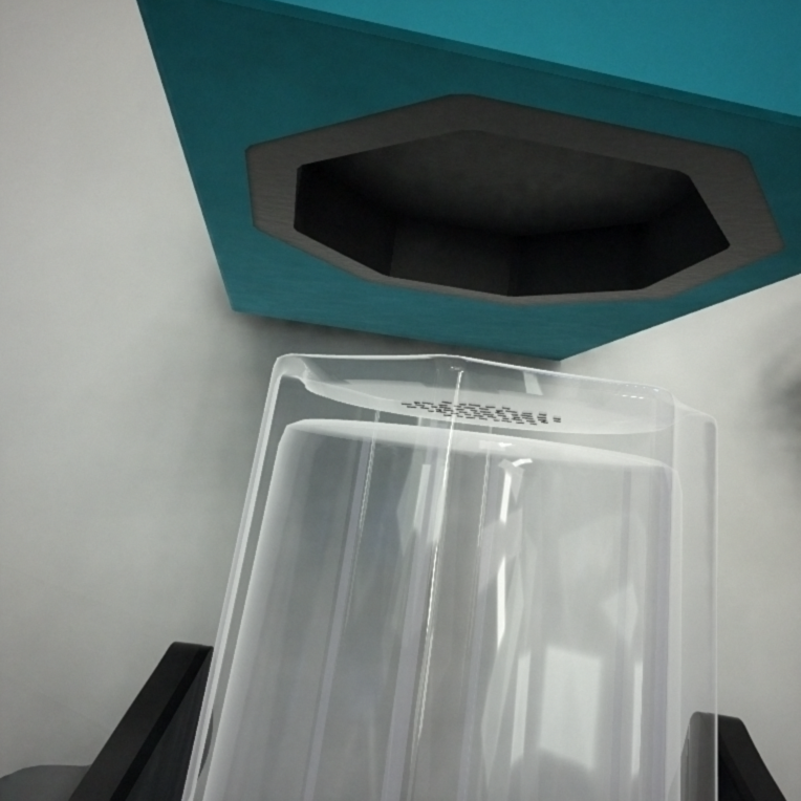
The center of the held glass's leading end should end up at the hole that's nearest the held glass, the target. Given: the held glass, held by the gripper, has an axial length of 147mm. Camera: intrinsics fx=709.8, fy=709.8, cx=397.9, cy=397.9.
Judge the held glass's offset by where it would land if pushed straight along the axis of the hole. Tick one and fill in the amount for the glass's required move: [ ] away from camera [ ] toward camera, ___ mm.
Away from camera, 7.2 mm
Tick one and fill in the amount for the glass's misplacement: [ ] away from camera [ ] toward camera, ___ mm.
Toward camera, 7.2 mm
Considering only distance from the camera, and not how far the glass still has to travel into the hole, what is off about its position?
It is too close to the camera
